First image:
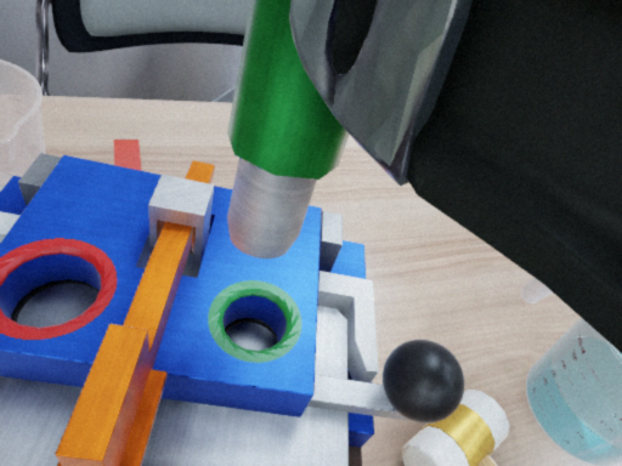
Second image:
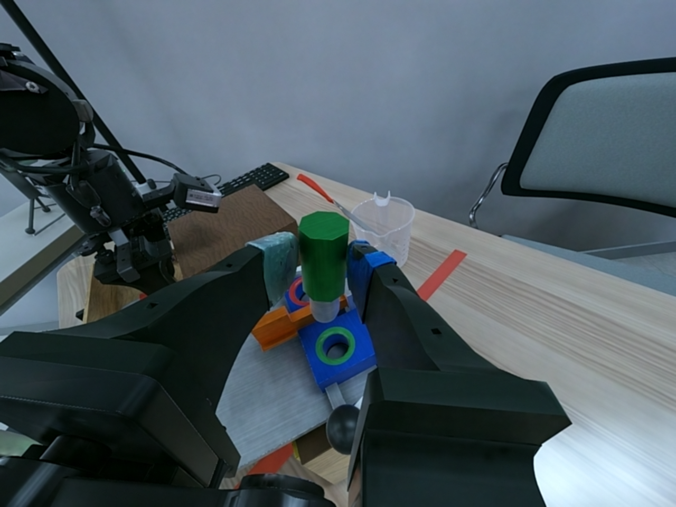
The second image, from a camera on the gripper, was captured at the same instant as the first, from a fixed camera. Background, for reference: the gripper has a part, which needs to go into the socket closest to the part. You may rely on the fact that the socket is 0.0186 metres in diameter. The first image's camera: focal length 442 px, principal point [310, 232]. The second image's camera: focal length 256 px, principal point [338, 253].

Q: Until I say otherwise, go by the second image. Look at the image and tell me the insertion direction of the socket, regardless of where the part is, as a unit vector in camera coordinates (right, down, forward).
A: [0.17, 0.72, 0.67]
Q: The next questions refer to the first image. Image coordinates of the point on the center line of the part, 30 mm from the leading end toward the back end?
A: [290, 121]
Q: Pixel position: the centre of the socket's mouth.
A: [256, 318]
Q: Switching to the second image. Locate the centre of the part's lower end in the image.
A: [324, 312]
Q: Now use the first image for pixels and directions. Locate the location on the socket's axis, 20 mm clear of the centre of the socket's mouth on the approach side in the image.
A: [267, 277]
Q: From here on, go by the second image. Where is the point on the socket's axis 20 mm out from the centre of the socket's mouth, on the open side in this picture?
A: [329, 329]
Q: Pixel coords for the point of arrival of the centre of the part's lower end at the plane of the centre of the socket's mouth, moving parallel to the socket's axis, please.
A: [334, 339]
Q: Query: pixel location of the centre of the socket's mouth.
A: [335, 344]
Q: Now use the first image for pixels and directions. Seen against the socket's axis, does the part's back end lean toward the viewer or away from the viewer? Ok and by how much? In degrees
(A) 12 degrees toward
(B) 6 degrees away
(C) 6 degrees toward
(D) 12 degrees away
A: D
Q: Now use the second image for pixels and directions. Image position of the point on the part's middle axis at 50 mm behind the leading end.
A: [324, 247]
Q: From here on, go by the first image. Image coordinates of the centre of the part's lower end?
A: [259, 239]
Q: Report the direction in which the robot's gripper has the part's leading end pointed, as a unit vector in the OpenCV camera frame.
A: [-0.27, 0.79, 0.55]
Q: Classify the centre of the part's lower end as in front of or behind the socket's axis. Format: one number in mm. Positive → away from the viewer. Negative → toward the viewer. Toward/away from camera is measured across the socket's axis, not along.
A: 0.9
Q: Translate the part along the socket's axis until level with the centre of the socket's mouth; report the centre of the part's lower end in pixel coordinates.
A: [243, 312]
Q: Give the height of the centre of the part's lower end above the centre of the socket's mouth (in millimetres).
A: 32.2 mm
